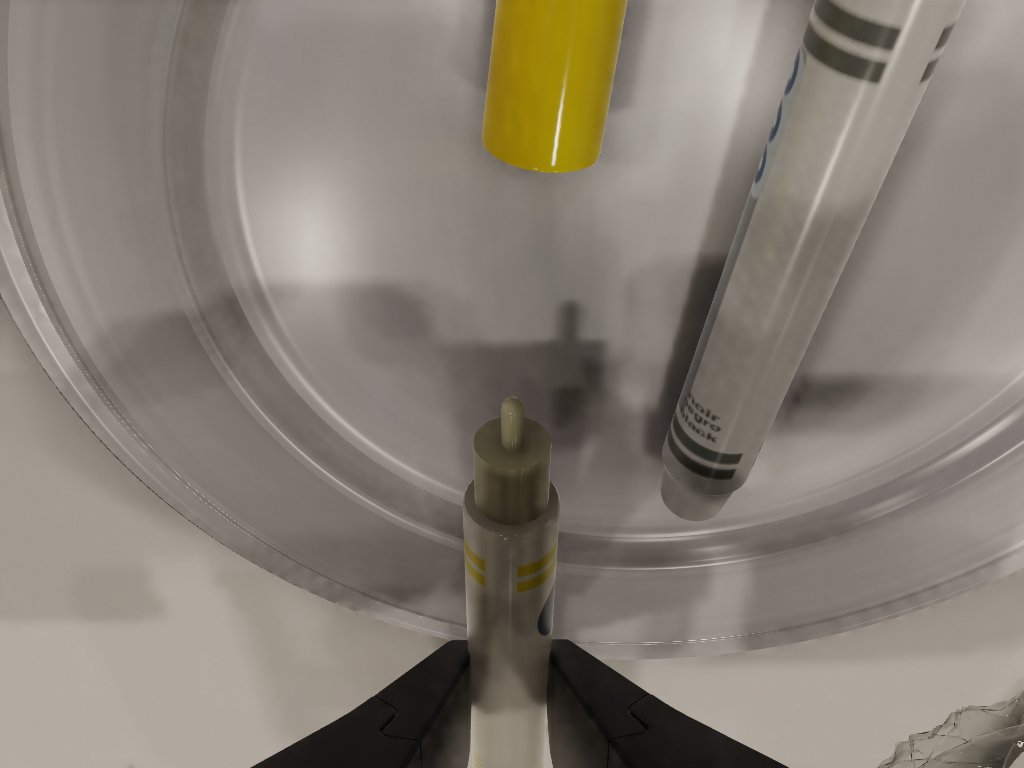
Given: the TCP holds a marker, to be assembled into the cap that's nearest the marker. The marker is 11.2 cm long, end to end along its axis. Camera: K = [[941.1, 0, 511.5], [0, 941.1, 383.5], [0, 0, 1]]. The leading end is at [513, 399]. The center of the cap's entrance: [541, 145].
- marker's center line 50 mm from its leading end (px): [509, 624]
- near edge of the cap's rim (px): [537, 170]
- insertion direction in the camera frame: [0.11, -0.77, -0.62]
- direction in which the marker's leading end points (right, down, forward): [0.01, -0.77, -0.64]
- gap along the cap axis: 0.032 m
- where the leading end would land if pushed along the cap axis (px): [545, 182]
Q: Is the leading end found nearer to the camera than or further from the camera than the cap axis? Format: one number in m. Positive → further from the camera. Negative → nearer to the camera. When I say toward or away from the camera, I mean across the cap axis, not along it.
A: -0.009
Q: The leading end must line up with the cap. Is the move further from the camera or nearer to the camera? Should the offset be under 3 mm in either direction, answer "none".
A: further
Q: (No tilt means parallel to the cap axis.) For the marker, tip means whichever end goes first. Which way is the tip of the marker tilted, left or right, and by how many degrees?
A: Left, 6 degrees
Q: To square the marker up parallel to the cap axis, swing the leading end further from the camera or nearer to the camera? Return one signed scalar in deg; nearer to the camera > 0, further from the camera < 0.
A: -2
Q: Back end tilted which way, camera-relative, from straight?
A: Away from the camera.
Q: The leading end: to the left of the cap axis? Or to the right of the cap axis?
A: right
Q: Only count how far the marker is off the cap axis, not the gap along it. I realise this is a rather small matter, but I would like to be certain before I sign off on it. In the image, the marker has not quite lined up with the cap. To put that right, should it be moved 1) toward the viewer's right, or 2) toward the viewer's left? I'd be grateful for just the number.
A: 2
